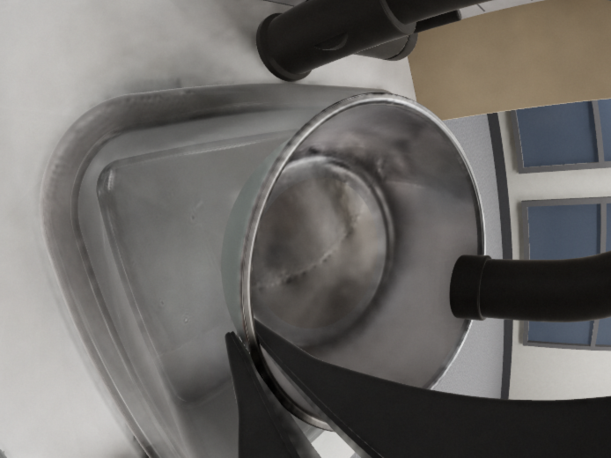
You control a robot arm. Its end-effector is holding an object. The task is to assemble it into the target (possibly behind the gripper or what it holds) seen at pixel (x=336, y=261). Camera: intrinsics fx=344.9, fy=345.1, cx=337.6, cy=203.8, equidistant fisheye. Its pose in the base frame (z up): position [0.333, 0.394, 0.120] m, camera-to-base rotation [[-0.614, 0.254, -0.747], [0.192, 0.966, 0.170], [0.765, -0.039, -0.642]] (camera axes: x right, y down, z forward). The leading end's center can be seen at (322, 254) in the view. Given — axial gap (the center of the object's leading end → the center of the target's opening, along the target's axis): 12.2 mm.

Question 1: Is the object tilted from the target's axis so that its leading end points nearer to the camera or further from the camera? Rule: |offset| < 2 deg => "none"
Further
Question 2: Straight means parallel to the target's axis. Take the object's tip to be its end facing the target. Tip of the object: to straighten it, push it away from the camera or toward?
Toward
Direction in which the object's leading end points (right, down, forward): [-0.63, 0.00, 0.77]
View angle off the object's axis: 37 deg
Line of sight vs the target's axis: 50 deg
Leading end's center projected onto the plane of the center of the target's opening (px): (303, 252)
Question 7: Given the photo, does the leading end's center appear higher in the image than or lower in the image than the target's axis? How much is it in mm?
2.7 mm higher
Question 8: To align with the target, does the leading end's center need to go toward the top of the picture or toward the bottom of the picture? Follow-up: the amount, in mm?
2.7 mm down
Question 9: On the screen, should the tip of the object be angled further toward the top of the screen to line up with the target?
No
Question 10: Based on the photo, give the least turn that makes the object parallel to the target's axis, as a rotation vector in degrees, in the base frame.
[-1, -11, 0]
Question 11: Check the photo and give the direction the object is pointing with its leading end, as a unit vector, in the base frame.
[-0.19, 0.01, -0.98]
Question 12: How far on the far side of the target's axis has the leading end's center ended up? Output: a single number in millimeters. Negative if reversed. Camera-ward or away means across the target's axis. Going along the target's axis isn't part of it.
-24.1
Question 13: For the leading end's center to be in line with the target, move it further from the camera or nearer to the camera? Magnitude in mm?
24.1 mm further
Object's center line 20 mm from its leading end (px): (352, 260)
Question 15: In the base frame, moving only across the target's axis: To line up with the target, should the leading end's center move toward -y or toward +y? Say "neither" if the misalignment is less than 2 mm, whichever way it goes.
+y
